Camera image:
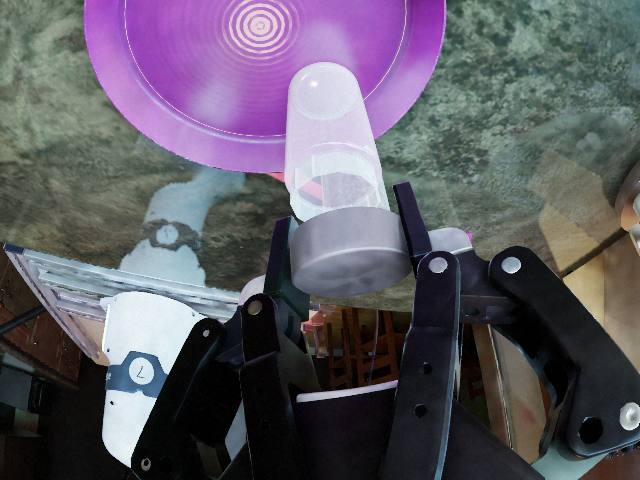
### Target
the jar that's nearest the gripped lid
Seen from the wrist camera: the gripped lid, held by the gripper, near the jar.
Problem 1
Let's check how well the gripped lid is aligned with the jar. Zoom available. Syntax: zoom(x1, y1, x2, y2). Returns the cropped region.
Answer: zoom(220, 130, 410, 320)
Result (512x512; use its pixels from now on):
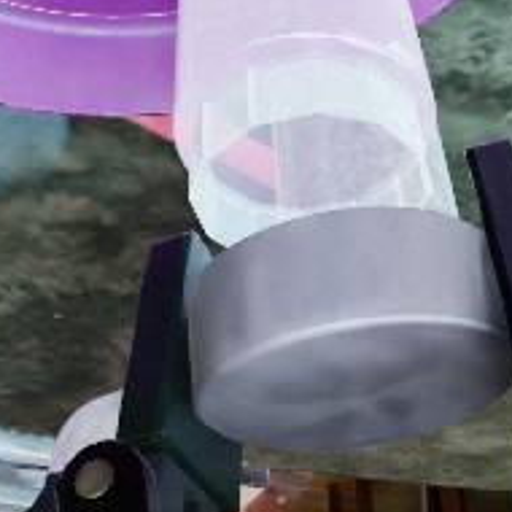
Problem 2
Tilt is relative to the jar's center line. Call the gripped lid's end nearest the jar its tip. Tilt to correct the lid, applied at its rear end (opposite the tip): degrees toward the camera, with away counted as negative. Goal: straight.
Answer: 6°
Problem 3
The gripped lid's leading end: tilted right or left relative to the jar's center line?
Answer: left
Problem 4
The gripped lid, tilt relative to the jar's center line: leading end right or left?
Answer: left
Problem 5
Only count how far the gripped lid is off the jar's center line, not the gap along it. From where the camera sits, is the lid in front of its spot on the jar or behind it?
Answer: in front
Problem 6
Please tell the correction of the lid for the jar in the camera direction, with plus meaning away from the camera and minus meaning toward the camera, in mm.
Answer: +2.3 mm
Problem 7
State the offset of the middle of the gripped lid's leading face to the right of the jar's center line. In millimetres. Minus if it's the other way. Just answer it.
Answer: +3.1
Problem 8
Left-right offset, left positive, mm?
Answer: -3.1 mm
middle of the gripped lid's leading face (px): (345, 294)
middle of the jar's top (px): (312, 195)
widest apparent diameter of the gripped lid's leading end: 317 px
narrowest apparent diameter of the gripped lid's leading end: 149 px
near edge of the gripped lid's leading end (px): (339, 207)
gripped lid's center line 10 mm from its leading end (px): (356, 362)
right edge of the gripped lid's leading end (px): (500, 272)
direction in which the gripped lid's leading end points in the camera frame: [-0.10, -0.88, 0.47]
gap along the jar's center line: 20.0 mm
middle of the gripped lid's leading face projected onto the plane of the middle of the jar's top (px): (332, 183)
